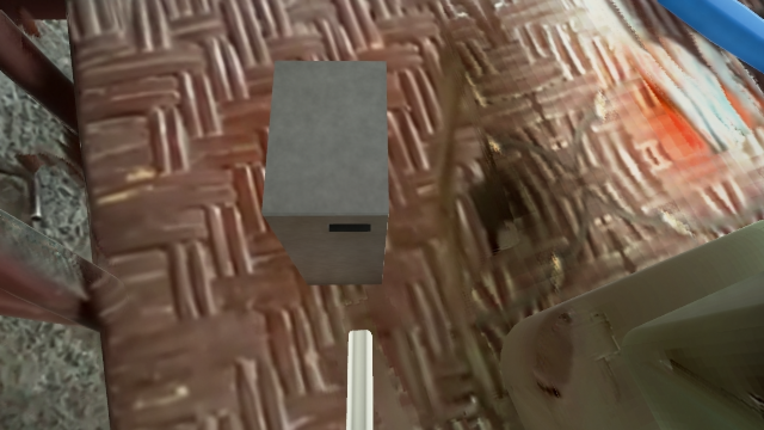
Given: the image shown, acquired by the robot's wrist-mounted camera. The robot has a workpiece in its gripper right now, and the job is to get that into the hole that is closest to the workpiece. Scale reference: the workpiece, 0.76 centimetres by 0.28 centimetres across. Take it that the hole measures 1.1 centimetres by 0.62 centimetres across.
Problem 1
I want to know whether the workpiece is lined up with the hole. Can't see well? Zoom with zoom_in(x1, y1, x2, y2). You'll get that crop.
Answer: zoom_in(210, 90, 550, 430)
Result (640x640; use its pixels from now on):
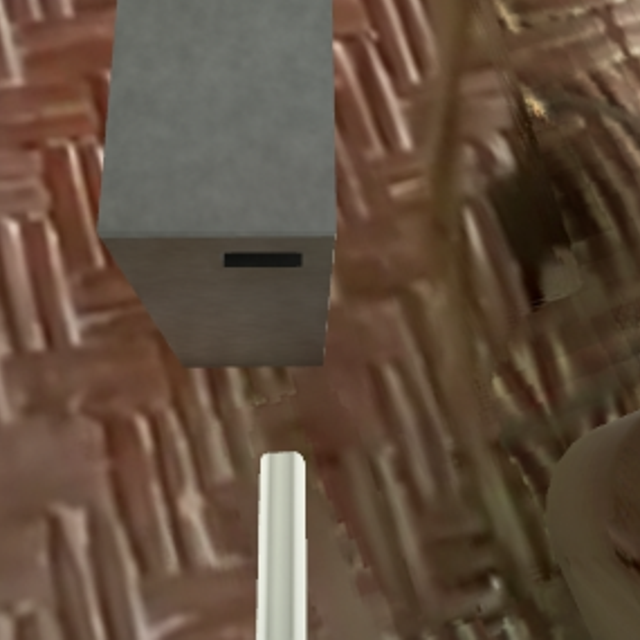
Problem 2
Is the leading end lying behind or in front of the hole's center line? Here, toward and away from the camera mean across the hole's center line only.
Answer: Behind
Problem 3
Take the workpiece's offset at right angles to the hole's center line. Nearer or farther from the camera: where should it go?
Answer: nearer
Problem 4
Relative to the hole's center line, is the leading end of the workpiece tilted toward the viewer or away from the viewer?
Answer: Away
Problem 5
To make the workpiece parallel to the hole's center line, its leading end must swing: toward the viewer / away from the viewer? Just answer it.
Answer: Toward
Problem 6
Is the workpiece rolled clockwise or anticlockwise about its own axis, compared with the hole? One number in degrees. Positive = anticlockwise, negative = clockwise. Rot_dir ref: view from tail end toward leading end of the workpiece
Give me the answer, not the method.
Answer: 9
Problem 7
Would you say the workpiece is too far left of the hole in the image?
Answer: No
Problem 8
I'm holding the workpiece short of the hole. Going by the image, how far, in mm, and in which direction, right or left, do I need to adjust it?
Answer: 3.1 mm, left
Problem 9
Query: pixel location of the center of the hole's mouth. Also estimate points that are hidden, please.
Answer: (261, 260)
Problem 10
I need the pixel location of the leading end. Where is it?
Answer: (283, 455)
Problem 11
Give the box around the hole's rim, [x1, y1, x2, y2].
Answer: [219, 252, 302, 267]
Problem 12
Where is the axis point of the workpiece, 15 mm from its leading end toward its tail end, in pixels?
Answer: (282, 576)
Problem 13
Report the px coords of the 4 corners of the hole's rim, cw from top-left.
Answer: (219, 252), (302, 252), (302, 267), (223, 267)
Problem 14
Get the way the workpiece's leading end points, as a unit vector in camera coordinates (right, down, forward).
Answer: [-0.01, -0.87, 0.49]
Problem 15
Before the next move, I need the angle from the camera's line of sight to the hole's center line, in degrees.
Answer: 71°
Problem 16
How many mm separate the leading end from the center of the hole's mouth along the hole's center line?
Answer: 25.3 mm
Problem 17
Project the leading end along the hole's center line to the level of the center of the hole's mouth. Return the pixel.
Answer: (284, 273)
